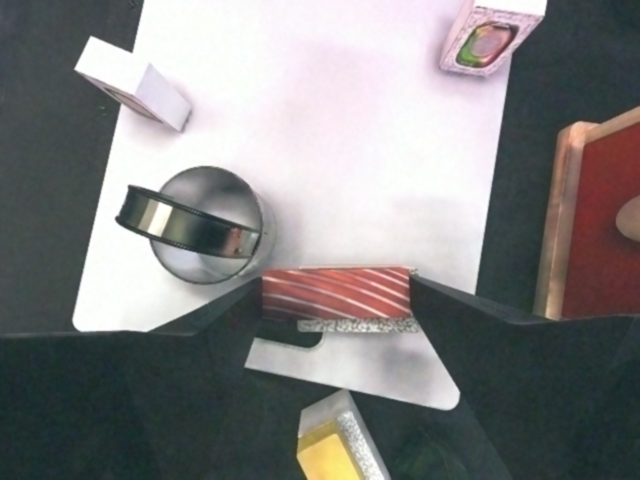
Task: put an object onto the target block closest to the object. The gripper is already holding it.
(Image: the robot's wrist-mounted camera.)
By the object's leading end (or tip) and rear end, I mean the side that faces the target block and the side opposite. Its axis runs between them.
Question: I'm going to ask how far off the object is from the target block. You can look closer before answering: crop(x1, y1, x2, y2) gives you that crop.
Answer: crop(180, 90, 520, 430)
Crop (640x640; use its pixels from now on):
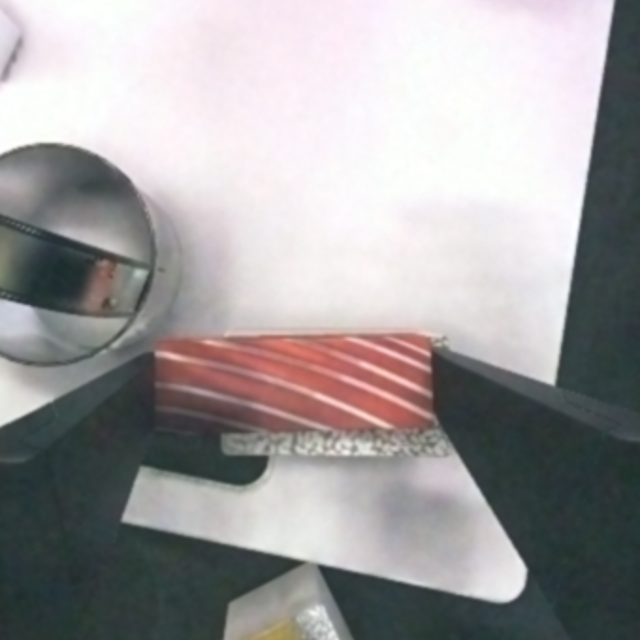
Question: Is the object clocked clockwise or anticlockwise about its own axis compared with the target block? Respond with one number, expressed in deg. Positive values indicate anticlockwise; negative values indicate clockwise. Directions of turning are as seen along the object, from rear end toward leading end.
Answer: 1
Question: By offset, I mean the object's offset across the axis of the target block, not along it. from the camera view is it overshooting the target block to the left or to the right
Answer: to the left
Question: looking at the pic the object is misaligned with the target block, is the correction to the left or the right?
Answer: to the right
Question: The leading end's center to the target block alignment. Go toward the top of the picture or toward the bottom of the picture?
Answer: down
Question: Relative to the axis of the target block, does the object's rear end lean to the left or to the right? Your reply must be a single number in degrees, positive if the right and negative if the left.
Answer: 4
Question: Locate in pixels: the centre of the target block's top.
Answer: (334, 395)
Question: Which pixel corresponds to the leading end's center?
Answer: (291, 376)
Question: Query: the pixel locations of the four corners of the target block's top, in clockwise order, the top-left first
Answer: (219, 333), (451, 334), (454, 459), (219, 456)
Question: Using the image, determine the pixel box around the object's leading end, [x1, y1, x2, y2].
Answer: [162, 332, 417, 422]
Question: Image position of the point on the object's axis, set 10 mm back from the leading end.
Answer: (296, 384)
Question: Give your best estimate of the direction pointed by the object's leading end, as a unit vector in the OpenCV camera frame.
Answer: [-0.05, 0.05, 1.00]
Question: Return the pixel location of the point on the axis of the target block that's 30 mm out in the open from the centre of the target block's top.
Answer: (355, 429)
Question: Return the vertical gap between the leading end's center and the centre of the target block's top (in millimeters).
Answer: 5.3
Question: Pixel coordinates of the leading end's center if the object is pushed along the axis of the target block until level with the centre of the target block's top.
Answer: (290, 372)
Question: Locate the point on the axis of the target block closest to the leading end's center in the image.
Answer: (337, 400)
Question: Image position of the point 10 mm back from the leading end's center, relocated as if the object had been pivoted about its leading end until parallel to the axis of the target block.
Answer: (293, 384)
